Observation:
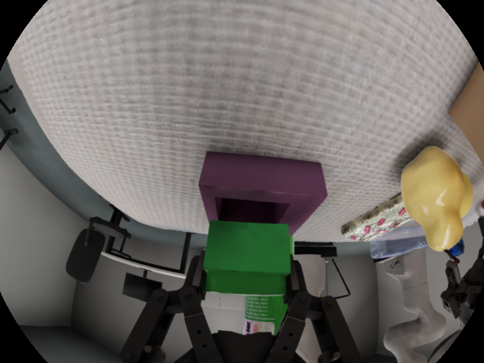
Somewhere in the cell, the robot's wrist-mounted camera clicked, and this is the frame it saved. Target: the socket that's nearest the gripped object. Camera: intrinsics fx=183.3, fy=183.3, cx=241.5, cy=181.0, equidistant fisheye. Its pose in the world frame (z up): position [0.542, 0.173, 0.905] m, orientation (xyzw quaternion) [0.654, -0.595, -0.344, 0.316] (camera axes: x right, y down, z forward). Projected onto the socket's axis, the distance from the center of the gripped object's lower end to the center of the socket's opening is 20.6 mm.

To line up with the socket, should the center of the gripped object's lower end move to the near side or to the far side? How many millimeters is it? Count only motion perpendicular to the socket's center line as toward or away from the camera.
Unclear from this view: probably between 4 mm to the near side and 6 mm to the far side. I'd look again from closer, or from another side.
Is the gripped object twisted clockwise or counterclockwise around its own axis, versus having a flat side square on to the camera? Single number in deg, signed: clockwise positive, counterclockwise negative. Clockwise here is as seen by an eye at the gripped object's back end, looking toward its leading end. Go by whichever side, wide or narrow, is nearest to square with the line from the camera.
2
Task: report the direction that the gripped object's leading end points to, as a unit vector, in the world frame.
[-0.06, 0.02, -1.00]
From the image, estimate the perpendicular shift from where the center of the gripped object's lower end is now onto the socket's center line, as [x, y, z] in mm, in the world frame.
[-0.1, -0.6, 0.0]
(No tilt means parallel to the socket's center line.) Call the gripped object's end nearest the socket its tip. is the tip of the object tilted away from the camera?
yes
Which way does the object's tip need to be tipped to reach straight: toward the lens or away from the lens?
Toward the lens, by 3°.
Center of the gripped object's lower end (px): (247, 235)
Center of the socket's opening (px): (249, 215)
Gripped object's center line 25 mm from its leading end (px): (246, 262)
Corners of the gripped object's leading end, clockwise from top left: (210, 219), (288, 224), (274, 246), (217, 243)
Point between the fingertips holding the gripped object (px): (246, 261)
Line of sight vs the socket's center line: 66°
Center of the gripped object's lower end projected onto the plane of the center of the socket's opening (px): (248, 215)
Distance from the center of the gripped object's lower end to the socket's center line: 1 mm
